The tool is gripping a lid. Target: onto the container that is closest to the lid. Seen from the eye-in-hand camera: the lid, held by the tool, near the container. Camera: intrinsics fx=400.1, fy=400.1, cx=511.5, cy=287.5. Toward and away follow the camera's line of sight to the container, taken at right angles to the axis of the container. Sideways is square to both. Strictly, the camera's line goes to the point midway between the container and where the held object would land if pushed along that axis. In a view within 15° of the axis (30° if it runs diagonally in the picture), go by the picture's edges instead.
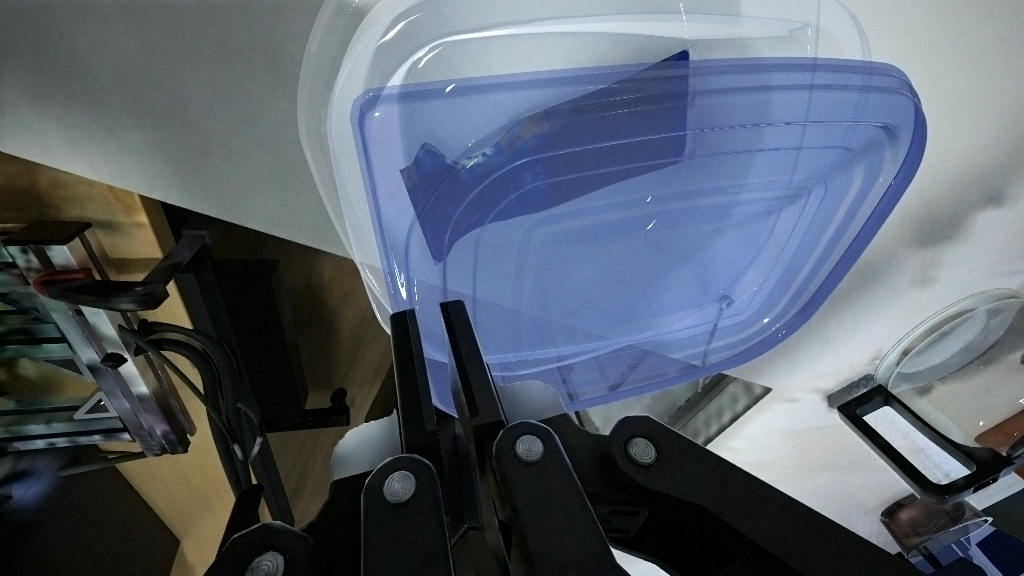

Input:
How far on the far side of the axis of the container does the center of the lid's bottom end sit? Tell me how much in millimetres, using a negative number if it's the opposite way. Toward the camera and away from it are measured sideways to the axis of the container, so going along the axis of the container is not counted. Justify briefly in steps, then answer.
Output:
Leading end at (658, 276), container at (614, 219)
Gap along the axis ≈ 9.5 mm
Pushed straight on, it lands at (644, 260)
Its miss has a component of 50.9 px farther from the camera
Scale that way ≈ 2.35 px/mm
Offset = 50.9 / 2.35 = 21.7 mm
=> 21.7
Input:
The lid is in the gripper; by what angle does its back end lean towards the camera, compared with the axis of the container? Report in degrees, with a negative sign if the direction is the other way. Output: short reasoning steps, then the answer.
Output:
Leading end at (658, 276)
10 mm back along its center line: (677, 296)
If it were straight, that would be at (675, 295)
The difference has a component of 2.3 px farther from the camera
At about 2.18 px/mm, that's 2.3 / 2.18 = 1.1 mm
Its back end leans asin(1.1 / 10) = 6° that way, so its leading end points closer to the camera
=> -6
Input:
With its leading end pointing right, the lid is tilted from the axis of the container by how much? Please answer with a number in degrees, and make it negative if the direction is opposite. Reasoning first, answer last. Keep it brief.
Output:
Leading end at (658, 276)
10 mm back along its center line: (677, 296)
If it were straight, that would be at (675, 295)
The difference has a component of 0.5 px right
At about 3.49 px/mm, that's 0.5 / 3.49 = 0.1 mm
Its back end leans asin(0.1 / 10) = 1° that way, so its leading end points left
=> -1
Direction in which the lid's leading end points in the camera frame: [-0.28, -0.63, 0.72]
